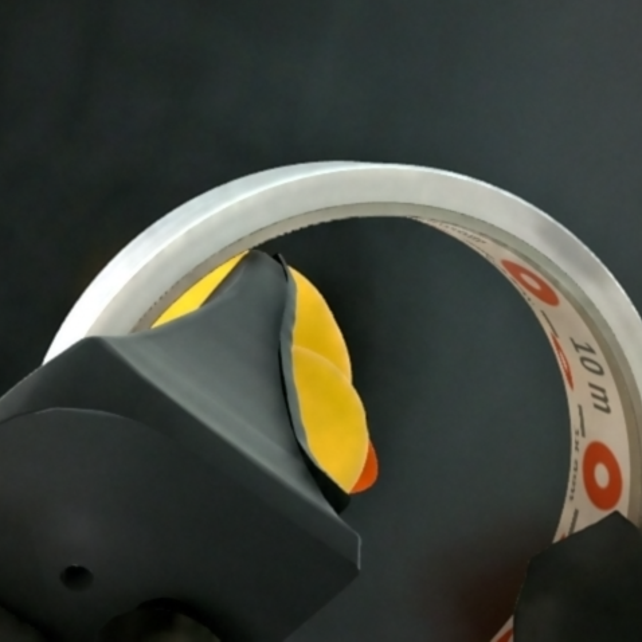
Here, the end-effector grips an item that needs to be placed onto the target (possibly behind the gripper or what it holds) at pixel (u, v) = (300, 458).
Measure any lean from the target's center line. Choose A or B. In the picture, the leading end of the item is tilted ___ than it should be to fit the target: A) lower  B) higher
A

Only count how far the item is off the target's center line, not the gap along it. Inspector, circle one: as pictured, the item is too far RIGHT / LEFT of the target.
Right

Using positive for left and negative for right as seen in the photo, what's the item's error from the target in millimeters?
-3.5 mm

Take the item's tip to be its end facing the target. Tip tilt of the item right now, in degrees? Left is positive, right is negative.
+3°

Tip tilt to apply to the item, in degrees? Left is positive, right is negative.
-3°
